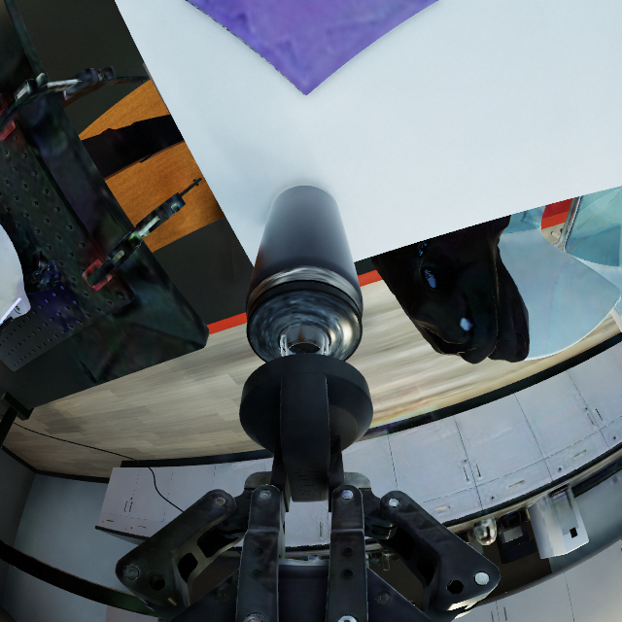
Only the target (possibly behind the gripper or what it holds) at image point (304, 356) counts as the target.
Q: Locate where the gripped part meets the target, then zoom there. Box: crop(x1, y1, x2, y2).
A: crop(180, 330, 400, 550)
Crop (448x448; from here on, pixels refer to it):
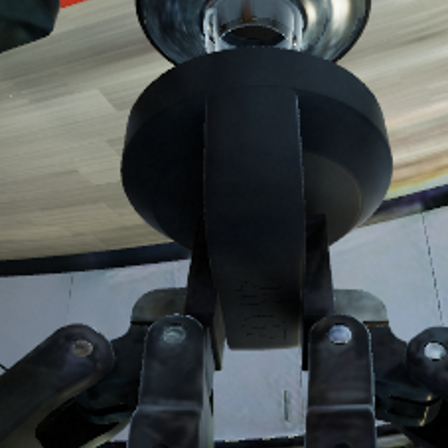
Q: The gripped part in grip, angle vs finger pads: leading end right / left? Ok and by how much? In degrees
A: Left, 2°
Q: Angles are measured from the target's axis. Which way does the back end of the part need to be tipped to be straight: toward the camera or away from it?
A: The back end needs to be tipped away from the camera.
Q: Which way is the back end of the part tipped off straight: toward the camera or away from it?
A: The back end is tipped toward the camera.
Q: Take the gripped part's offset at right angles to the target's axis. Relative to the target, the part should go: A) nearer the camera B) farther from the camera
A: A
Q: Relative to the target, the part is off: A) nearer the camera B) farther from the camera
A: B
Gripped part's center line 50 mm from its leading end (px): (261, 298)
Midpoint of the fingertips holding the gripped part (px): (261, 237)
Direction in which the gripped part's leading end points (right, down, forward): [-0.03, -0.53, 0.85]
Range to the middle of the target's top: 18.8 cm
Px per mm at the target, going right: 3.3
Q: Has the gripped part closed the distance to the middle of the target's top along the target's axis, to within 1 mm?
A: No
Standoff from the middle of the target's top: 0.0240 m
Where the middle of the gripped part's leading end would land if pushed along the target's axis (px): (255, 82)
